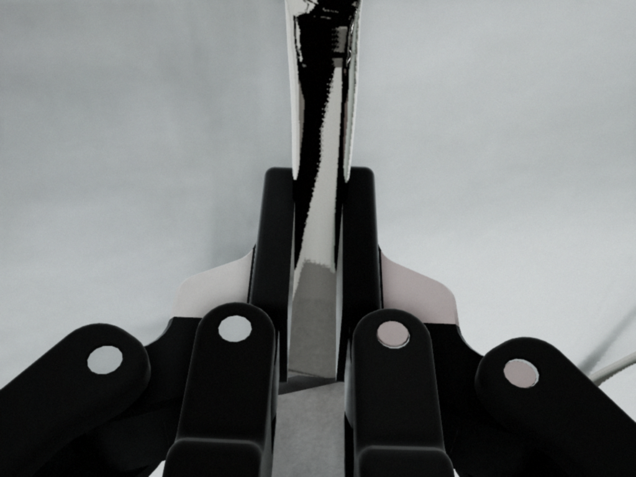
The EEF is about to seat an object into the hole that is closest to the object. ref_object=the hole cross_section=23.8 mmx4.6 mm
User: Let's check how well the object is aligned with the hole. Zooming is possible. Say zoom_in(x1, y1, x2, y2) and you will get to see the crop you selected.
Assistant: zoom_in(200, 180, 460, 440)
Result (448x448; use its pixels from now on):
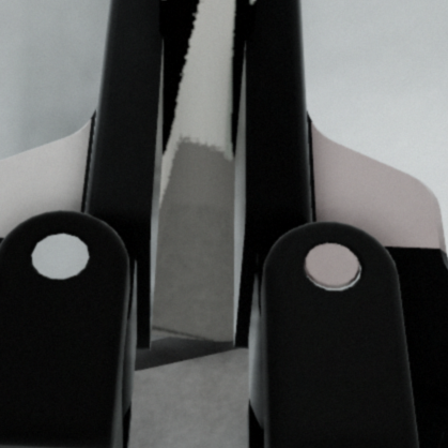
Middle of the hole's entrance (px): (196, 344)
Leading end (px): (179, 333)
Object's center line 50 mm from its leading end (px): (185, 145)
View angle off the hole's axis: 30°
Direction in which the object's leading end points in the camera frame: [-0.03, 0.60, 0.80]
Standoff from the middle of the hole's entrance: 3 mm
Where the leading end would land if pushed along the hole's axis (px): (182, 342)

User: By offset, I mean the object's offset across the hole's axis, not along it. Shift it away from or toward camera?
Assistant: Toward

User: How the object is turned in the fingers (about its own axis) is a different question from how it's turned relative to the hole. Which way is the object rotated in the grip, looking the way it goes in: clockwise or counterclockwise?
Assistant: clockwise

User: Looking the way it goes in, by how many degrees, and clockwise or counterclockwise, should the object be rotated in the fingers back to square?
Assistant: It should be rotated 5° counterclockwise back to square.

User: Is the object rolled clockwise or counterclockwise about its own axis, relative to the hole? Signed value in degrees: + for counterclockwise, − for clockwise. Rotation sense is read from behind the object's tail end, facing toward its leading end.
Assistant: -17

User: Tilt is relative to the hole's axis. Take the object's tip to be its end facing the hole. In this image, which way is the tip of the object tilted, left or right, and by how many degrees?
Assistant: Left, 7 degrees

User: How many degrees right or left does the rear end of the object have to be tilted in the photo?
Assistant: 7° left.

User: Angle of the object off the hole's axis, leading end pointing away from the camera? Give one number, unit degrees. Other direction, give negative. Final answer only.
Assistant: 5

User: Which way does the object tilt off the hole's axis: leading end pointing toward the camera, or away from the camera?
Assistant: Away
